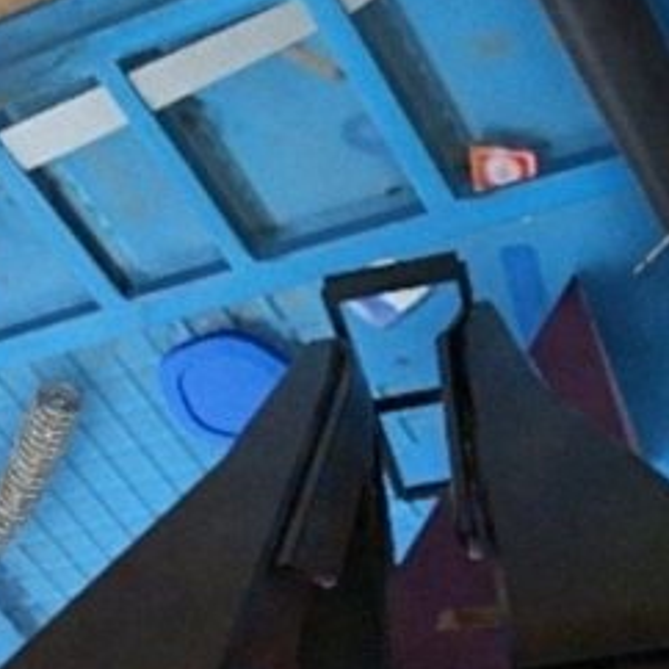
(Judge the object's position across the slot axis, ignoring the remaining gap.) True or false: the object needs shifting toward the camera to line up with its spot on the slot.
True
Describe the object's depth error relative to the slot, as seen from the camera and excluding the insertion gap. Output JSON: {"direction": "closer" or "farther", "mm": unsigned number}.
{"direction": "farther", "mm": 4}
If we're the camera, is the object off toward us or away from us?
away from us
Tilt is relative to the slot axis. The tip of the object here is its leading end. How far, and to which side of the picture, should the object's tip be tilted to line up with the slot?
7.2° to the right
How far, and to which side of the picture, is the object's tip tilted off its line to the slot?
7.2° to the left
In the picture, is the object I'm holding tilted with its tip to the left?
Yes
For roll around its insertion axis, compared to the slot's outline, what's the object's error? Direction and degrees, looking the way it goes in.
Counterclockwise 12.3°
